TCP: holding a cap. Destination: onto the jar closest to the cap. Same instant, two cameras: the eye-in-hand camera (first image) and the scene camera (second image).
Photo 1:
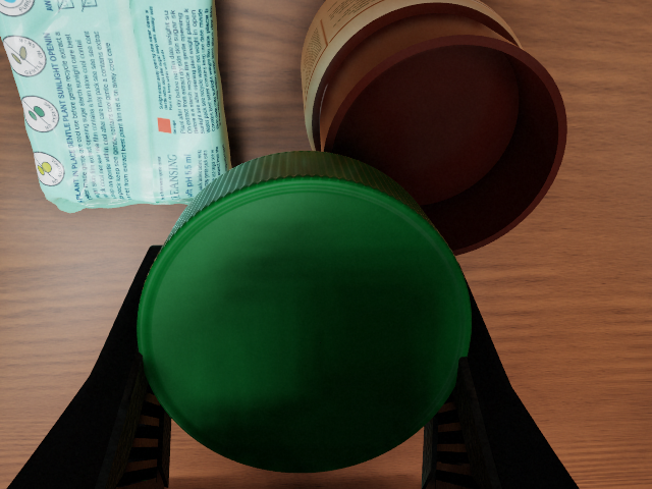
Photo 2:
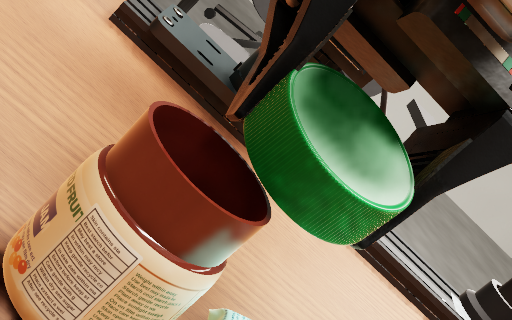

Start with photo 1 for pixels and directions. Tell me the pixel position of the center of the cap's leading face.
(304, 290)
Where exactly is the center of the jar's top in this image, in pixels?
(444, 162)
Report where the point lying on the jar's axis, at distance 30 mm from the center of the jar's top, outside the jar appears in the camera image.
(483, 233)
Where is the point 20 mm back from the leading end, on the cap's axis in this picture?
(307, 331)
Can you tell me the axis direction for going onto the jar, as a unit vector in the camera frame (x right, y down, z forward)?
[-0.06, -0.58, 0.81]
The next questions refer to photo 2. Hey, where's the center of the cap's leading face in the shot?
(309, 168)
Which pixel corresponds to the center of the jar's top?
(211, 161)
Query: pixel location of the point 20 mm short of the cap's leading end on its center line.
(346, 140)
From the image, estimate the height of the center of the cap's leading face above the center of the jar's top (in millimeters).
15 mm
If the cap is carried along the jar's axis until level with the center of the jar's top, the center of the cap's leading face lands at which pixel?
(282, 193)
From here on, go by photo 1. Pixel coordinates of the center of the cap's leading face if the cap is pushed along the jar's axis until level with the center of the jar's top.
(302, 253)
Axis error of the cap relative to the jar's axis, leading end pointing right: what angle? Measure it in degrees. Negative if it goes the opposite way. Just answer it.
-4
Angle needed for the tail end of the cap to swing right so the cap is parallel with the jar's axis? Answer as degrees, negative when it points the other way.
-4
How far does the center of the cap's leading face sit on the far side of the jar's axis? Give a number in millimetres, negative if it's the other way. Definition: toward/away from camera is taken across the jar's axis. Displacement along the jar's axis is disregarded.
16
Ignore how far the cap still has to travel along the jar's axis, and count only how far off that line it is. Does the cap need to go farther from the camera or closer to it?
Closer to the camera, by 16 mm.
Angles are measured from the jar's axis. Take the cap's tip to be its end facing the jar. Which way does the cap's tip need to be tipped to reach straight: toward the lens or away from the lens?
Toward the lens, by 15°.
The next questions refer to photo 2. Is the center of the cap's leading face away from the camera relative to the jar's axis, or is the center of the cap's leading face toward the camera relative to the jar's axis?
away
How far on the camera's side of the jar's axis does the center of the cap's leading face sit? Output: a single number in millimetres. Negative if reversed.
-34
